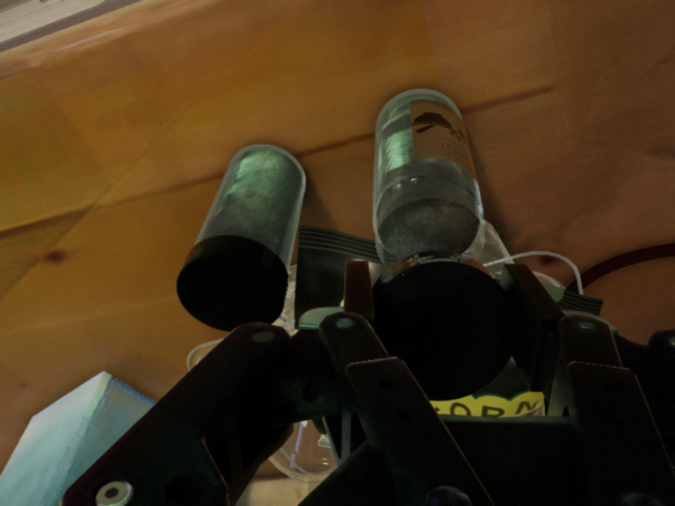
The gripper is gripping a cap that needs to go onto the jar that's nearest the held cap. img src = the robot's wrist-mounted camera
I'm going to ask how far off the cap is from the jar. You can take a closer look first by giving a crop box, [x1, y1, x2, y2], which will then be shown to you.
[300, 150, 570, 420]
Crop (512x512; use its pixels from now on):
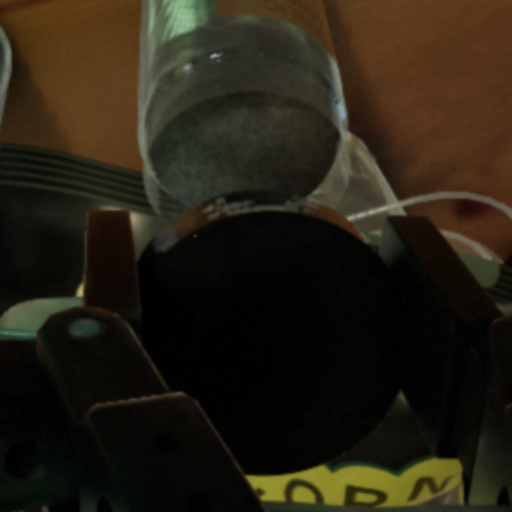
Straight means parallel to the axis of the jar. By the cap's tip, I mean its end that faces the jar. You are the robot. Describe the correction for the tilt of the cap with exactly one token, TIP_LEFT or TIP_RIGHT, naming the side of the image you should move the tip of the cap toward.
TIP_RIGHT
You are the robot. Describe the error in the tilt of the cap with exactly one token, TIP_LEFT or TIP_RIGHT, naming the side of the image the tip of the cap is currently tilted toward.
TIP_LEFT
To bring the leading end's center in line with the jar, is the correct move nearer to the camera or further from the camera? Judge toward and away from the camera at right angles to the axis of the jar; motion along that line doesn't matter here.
nearer
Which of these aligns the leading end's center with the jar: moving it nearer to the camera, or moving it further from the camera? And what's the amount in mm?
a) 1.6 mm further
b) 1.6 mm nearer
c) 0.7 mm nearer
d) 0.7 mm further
b
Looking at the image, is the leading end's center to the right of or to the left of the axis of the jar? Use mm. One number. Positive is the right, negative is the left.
-0.5
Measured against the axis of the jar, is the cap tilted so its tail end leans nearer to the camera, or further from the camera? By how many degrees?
24 deg nearer
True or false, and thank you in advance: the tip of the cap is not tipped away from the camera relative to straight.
False
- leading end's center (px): (256, 318)
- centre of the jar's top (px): (243, 149)
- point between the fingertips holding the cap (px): (252, 263)
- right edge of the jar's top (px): (338, 140)
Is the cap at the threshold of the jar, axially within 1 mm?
no
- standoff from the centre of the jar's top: 43.9 mm
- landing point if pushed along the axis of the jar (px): (241, 156)
